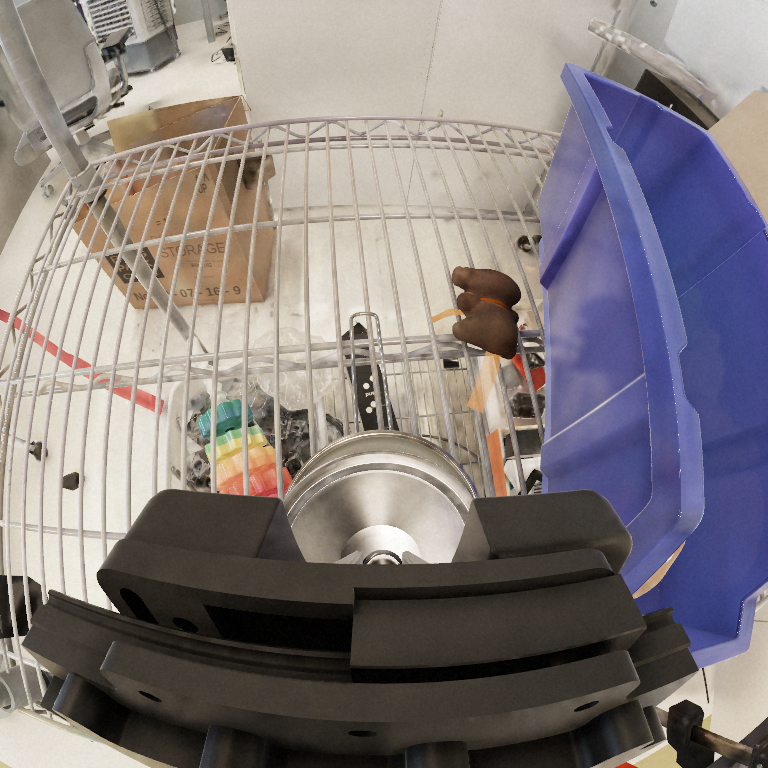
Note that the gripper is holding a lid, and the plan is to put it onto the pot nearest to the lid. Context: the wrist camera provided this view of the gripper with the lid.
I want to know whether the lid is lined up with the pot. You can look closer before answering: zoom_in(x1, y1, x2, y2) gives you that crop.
zoom_in(170, 300, 600, 730)
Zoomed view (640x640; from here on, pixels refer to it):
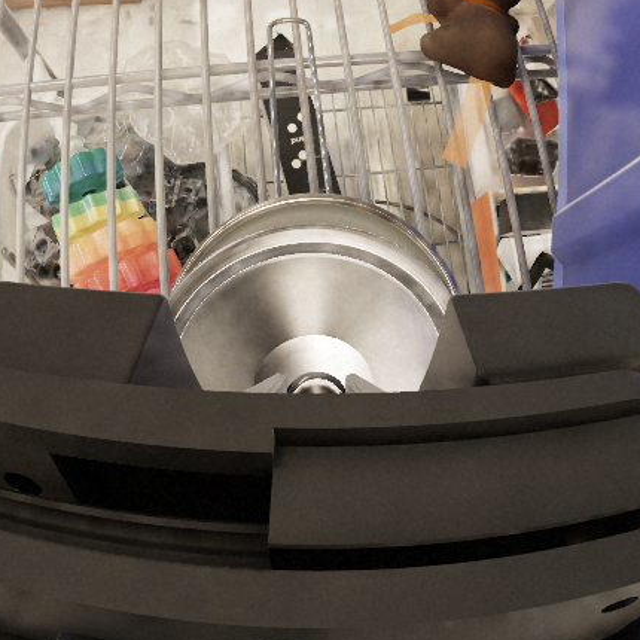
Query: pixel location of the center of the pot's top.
[318, 344]
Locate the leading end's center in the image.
[311, 388]
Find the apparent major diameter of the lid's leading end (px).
282 px
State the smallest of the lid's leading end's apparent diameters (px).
259 px
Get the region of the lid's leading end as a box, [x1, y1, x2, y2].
[166, 248, 448, 510]
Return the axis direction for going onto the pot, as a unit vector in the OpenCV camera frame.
[-0.07, 0.36, 0.93]
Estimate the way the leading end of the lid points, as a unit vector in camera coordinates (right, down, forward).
[-0.12, 0.13, 0.98]
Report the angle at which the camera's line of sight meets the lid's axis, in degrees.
19°
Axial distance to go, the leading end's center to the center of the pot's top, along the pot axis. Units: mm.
Hard to tell when looking along the axis: about 0 to 20 mm. A look from the side would help.
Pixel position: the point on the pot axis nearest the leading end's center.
[321, 344]
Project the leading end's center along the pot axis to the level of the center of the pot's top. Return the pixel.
[309, 385]
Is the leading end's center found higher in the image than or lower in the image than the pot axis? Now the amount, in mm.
Lower, 13 mm
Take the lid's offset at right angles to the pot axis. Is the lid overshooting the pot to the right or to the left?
left
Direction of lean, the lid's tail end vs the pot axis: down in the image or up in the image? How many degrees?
Down, 13°
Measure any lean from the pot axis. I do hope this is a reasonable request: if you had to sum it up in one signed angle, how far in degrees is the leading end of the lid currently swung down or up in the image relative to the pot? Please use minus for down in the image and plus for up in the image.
+13°
